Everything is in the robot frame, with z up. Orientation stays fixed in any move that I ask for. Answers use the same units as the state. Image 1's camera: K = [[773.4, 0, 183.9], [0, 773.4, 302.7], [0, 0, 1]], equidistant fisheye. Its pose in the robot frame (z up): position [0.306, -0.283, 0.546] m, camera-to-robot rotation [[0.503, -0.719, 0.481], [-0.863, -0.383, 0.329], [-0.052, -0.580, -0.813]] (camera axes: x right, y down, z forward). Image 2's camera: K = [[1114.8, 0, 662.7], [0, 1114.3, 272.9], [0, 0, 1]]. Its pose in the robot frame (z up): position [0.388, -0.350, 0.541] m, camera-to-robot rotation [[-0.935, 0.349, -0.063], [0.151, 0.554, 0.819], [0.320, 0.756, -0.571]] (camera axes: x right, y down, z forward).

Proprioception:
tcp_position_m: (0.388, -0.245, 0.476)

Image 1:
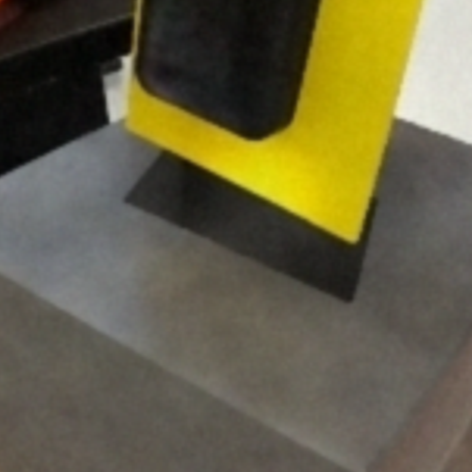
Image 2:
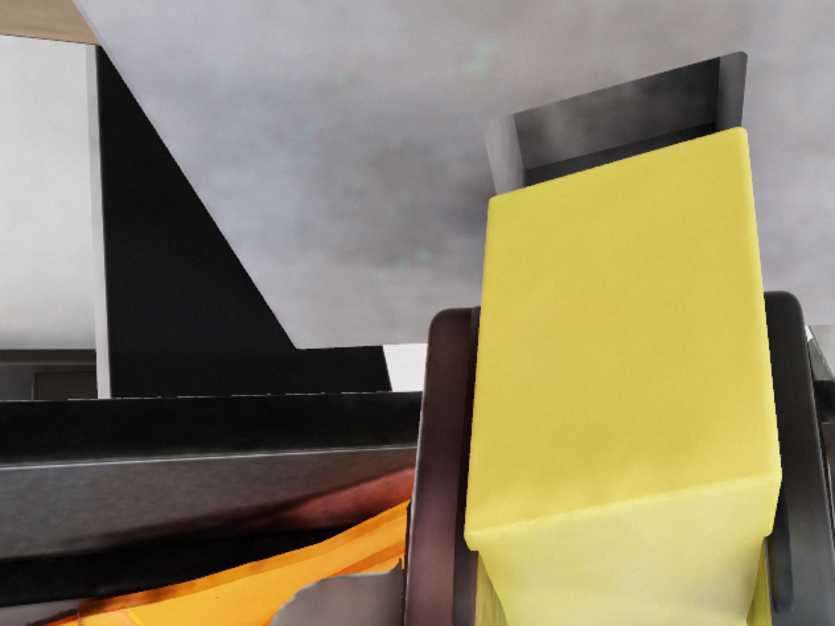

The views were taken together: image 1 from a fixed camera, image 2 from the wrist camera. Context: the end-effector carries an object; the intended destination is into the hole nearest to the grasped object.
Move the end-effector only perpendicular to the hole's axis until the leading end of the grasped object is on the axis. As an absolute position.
(0.388, -0.245, 0.476)
